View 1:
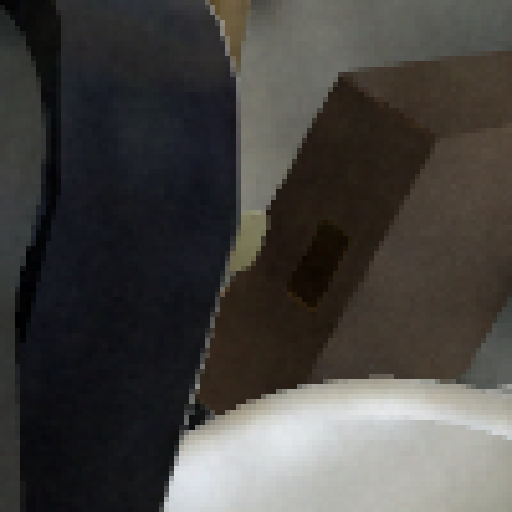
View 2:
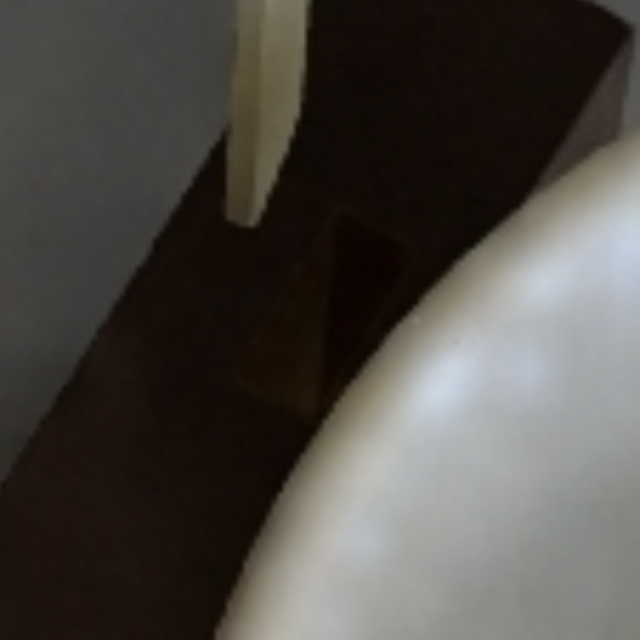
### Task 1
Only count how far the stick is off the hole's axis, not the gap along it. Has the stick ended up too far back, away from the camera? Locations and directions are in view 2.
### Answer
Yes

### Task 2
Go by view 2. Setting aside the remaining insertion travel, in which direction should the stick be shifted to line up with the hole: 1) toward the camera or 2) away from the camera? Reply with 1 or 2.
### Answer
1

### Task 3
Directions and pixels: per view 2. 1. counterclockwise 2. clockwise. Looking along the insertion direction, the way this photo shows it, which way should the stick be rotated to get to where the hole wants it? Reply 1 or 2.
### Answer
2

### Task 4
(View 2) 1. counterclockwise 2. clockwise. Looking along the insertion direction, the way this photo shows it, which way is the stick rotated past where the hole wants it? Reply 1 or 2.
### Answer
1

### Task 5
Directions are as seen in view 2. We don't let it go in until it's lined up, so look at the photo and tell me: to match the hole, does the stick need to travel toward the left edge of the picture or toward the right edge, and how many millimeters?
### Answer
Toward the right edge, 3 mm

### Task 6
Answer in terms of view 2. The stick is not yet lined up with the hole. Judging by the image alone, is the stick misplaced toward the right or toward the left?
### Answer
Toward the left

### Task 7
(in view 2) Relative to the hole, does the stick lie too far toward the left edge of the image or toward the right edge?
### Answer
It lies too far toward the left edge.
